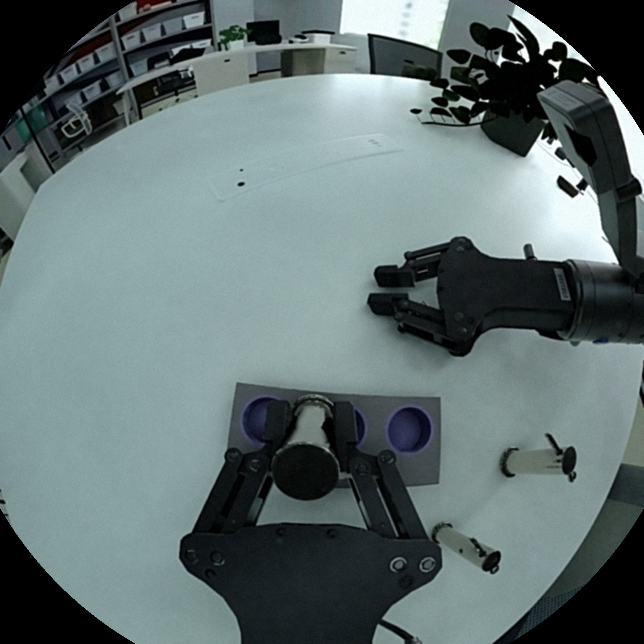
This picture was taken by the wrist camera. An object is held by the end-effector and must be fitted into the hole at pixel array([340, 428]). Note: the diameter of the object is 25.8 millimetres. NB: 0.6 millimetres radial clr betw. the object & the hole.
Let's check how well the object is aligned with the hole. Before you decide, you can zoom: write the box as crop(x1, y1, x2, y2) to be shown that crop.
crop(190, 290, 400, 500)
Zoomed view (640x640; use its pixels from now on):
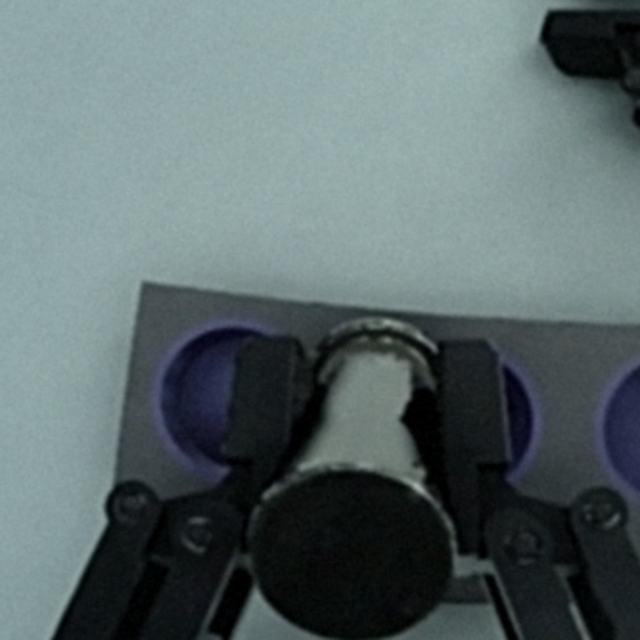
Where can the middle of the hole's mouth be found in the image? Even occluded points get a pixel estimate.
(458, 422)
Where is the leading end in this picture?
(377, 390)
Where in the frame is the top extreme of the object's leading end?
(376, 317)
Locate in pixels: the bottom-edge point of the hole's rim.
(459, 496)
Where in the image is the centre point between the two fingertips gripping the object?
(372, 344)
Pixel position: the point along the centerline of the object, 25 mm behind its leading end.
(370, 434)
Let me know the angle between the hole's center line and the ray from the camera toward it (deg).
7
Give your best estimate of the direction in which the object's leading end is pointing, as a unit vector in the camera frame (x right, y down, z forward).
[0.01, 0.12, 0.99]
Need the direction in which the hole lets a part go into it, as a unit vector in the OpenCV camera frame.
[-0.05, 0.42, 0.91]
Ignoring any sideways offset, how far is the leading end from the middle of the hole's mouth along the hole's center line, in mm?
Unclear when looking along the axis: roughly 0 to 13 mm. A look from the side would help.
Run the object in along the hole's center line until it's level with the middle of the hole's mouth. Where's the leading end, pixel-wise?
(376, 392)
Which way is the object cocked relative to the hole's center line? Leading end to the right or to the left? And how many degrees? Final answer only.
3 degrees right
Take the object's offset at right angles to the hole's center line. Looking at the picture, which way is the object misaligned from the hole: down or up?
Up
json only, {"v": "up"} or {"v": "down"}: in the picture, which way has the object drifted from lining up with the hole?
{"v": "up"}
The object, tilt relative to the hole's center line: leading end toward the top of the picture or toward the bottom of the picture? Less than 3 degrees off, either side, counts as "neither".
Up
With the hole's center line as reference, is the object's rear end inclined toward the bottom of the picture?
Yes
